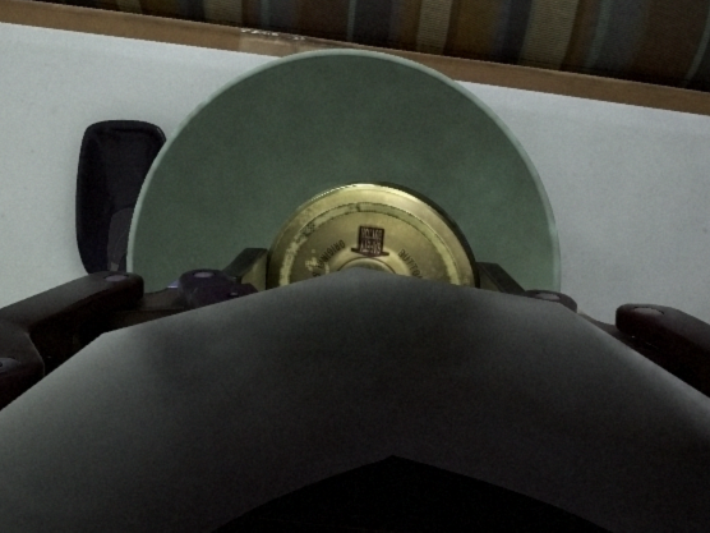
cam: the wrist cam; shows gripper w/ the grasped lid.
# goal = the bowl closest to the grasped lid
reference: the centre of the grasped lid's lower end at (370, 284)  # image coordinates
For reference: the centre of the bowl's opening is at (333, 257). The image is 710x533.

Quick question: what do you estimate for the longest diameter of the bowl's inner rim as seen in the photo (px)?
431 px

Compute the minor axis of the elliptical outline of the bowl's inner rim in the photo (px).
420 px

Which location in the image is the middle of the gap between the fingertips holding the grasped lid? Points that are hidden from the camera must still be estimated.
(368, 281)

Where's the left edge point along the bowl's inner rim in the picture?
(132, 257)

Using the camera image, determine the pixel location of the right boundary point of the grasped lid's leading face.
(479, 288)

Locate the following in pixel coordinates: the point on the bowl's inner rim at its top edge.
(332, 54)

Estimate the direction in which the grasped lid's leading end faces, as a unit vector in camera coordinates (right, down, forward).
[0.20, -0.05, 0.98]

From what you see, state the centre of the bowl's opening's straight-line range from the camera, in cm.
17.9 cm

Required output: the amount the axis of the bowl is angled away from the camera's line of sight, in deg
6°

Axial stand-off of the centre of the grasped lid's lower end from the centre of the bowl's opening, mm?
Hard to tell from nearly end-on: probably 0 to 11 mm. A side view would settle it.

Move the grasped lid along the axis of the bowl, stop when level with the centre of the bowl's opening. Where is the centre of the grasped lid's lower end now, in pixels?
(371, 282)

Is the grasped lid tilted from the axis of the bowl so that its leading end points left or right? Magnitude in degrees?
right, 5°

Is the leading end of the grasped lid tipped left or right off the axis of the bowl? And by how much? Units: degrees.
right, 5°

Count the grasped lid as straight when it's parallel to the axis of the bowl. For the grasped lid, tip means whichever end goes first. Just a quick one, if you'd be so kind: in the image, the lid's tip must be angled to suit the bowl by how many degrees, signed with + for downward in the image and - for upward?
+11°

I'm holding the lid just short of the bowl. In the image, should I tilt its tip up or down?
Down

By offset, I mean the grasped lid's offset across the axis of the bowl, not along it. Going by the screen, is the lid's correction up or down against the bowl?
The correction is up on the screen.

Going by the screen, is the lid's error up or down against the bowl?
The error is down on the screen.
